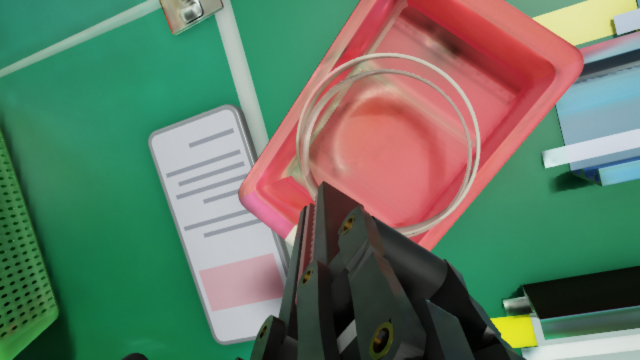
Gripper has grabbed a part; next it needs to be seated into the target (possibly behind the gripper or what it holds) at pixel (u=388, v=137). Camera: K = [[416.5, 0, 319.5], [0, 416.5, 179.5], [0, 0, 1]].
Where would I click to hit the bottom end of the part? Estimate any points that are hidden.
[384, 152]
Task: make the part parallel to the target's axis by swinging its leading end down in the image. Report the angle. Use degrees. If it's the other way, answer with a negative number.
3
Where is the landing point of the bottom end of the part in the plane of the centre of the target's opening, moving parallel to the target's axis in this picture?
[387, 150]
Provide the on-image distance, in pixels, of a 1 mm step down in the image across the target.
2.1
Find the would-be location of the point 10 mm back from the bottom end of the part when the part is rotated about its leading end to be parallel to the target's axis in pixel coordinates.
[382, 154]
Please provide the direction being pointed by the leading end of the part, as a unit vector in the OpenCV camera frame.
[0.32, -0.19, 0.93]
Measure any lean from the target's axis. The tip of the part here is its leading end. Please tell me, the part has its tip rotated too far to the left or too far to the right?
Too far to the right.
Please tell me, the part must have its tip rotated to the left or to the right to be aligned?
To the left.
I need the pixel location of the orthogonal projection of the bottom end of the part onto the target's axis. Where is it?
[386, 138]
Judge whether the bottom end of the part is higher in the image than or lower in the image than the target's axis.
lower
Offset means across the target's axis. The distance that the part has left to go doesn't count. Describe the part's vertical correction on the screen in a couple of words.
Move it up
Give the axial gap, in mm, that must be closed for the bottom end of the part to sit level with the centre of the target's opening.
Unclear when looking along the axis: about 3 to 25 mm. A look from the side would help.
